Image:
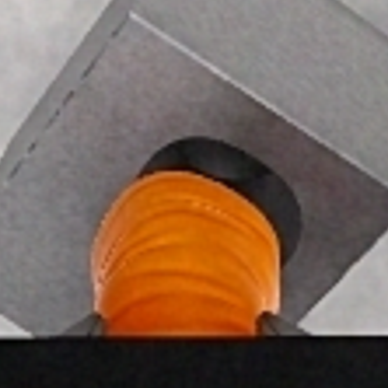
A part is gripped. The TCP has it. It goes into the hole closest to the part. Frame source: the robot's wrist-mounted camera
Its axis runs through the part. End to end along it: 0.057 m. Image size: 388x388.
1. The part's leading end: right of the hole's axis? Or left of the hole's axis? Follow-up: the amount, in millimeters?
left, 3.2 mm

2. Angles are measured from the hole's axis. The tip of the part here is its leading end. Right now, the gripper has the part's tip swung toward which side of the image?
Left

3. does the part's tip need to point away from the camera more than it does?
no

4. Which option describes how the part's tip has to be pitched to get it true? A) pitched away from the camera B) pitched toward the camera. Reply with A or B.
B

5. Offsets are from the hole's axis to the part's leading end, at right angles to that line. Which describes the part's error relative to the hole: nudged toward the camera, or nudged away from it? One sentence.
It's nudged toward the camera.
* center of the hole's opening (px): (209, 216)
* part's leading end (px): (181, 252)
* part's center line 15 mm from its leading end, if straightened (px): (165, 318)
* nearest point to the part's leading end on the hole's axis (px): (196, 273)
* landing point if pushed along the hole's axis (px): (195, 197)
